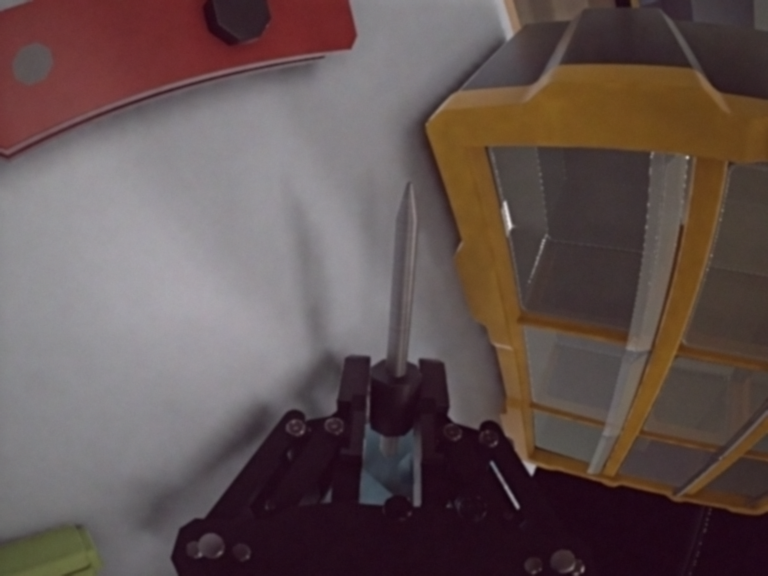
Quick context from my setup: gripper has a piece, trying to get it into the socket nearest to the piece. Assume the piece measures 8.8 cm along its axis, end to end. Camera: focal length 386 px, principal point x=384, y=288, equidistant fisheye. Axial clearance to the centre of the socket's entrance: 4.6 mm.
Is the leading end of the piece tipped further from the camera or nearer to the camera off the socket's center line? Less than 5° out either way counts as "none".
none
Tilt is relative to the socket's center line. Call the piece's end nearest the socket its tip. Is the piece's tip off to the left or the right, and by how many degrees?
The left, 8°
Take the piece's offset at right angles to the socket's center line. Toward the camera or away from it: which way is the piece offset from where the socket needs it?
Away
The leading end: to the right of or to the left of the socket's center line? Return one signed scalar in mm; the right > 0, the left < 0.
-12
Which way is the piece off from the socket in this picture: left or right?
left
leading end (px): x=388, y=454
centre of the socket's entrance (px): x=424, y=468
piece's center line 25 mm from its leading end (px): x=393, y=398
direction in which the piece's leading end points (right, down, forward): [-0.05, 0.93, 0.37]
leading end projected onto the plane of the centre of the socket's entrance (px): x=389, y=463
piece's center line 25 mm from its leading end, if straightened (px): x=382, y=397
